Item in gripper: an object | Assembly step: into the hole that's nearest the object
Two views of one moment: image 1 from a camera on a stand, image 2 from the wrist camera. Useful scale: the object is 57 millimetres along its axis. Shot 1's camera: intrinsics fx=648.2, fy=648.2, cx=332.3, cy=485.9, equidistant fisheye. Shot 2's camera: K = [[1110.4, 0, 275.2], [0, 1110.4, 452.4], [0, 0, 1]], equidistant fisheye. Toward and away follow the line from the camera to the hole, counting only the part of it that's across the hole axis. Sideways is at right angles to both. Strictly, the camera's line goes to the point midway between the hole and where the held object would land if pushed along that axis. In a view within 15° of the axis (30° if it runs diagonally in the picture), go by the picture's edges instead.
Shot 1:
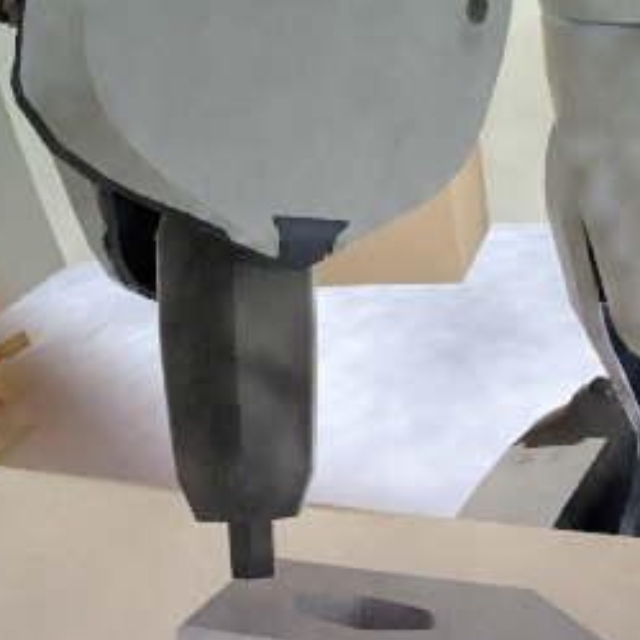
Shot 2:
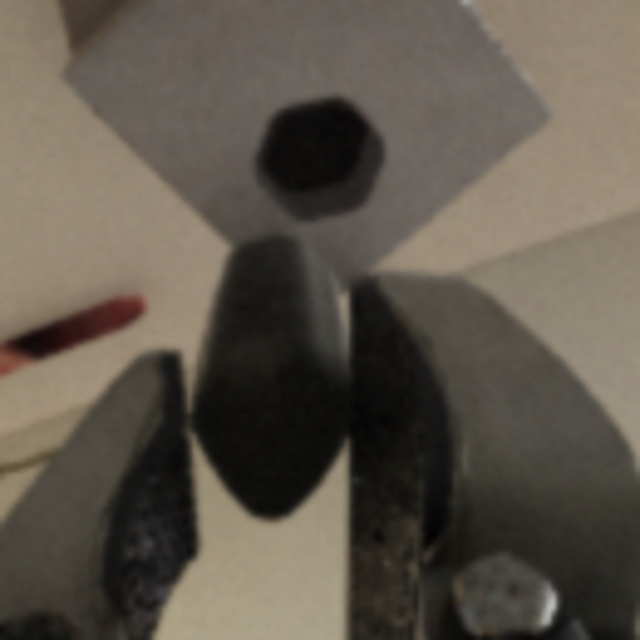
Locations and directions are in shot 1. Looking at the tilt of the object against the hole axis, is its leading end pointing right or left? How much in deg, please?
right, 10°
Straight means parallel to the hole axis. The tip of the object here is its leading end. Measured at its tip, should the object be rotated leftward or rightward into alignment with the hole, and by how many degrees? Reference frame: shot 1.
Leftward, 10°
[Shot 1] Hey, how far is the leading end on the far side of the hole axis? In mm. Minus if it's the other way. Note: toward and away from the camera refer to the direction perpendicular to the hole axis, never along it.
-3.9
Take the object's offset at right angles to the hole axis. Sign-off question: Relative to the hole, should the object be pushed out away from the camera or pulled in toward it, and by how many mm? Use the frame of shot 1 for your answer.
Out away from the camera, 3.9 mm
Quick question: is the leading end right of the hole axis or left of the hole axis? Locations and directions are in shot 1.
left
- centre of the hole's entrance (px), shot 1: [363, 610]
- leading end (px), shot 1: [254, 574]
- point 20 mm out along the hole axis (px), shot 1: [384, 450]
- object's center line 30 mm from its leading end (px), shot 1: [240, 318]
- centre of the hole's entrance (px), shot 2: [320, 160]
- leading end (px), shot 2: [275, 248]
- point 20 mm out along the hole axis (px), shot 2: [340, 199]
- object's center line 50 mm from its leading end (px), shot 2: [271, 466]
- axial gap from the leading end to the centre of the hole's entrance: 3.5 mm
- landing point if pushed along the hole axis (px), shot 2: [273, 241]
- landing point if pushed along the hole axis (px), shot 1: [251, 603]
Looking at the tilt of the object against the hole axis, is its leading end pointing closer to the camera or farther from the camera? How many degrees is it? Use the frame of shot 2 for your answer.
closer, 6°
